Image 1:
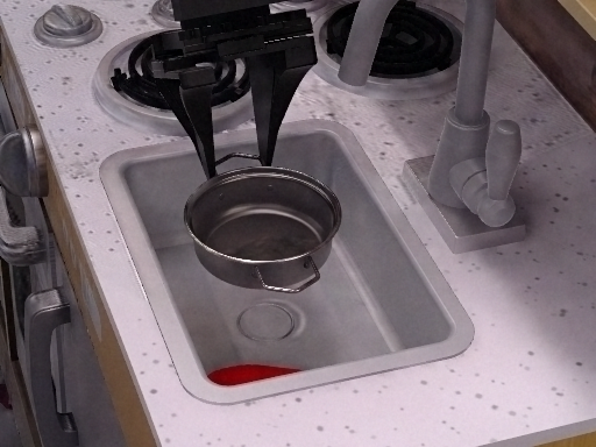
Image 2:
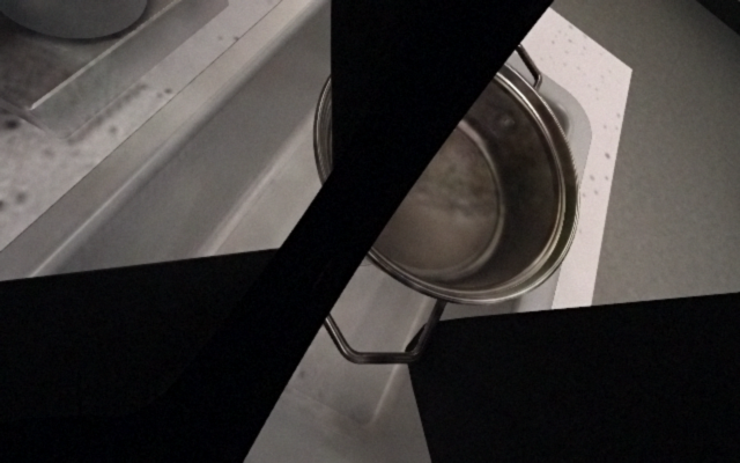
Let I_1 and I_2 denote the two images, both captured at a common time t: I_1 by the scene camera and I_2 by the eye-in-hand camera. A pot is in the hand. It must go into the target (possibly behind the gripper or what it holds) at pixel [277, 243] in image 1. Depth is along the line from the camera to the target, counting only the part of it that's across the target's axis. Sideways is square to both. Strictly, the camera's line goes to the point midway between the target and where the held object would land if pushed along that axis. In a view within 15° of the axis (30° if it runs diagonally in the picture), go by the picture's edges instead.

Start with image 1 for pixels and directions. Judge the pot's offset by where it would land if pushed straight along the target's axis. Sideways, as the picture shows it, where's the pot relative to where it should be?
Too far left
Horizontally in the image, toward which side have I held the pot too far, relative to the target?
The left.
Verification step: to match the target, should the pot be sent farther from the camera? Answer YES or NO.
YES
